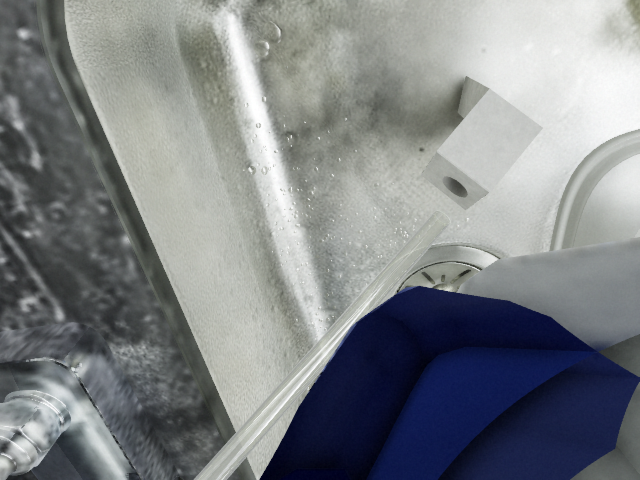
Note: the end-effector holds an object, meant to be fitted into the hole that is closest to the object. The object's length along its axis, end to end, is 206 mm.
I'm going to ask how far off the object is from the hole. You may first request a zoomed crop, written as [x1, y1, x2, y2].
[380, 150, 520, 290]
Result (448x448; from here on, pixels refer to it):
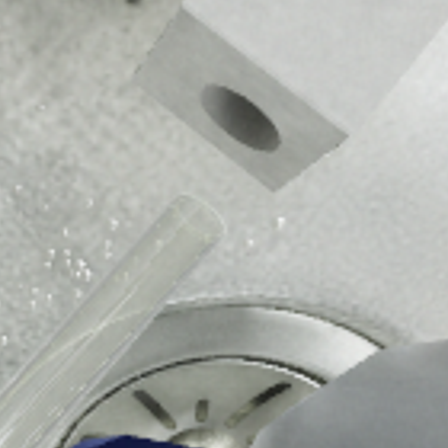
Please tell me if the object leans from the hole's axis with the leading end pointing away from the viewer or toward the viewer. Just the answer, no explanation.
away
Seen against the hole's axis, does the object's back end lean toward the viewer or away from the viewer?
toward
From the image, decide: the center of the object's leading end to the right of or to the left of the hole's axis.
right
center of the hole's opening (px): [239, 118]
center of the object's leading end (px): [200, 216]
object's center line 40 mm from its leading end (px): [40, 396]
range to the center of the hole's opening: 23.2 cm
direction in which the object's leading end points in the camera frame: [0.67, -0.69, 0.26]
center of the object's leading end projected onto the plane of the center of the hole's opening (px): [264, 138]
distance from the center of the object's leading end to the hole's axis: 0.50 cm
